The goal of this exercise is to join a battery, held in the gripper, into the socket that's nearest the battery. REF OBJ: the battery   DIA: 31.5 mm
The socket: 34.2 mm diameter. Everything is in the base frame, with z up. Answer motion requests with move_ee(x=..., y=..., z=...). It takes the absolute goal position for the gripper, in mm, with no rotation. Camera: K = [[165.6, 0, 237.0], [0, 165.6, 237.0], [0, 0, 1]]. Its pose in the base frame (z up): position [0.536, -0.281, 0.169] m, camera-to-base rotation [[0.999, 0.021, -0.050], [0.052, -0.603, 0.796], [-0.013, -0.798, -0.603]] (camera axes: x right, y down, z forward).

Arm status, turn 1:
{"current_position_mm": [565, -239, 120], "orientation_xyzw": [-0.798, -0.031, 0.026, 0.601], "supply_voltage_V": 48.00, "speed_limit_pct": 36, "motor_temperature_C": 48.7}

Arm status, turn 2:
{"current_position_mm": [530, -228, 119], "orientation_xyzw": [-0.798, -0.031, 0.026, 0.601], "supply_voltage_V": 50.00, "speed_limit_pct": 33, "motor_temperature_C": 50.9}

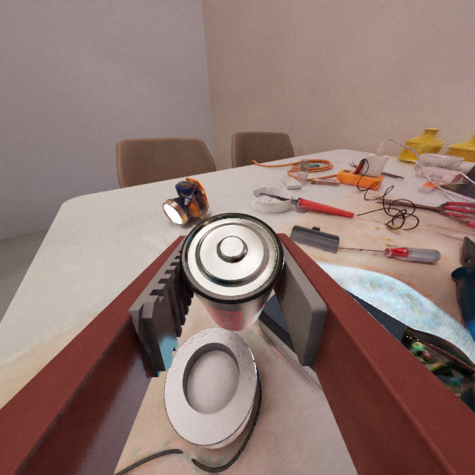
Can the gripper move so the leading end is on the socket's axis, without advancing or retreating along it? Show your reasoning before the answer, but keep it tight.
Now at [530, -228, 119]
Move by [-14, -25, 0]
x: 530 - 14 = 516
y: -228 - 25 = -253
z: 119 + 0 = 119
Final answer: move_ee(x=516, y=-253, z=119)
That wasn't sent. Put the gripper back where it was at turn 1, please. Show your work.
Now at [530, -228, 119]
Move by [35, -11, 1]
x: 530 + 35 = 565
y: -228 - 11 = -239
z: 119 + 1 = 120
Final answer: move_ee(x=565, y=-239, z=120)
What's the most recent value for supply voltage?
50.00 V
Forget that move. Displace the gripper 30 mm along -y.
move_ee(x=530, y=-258, z=119)
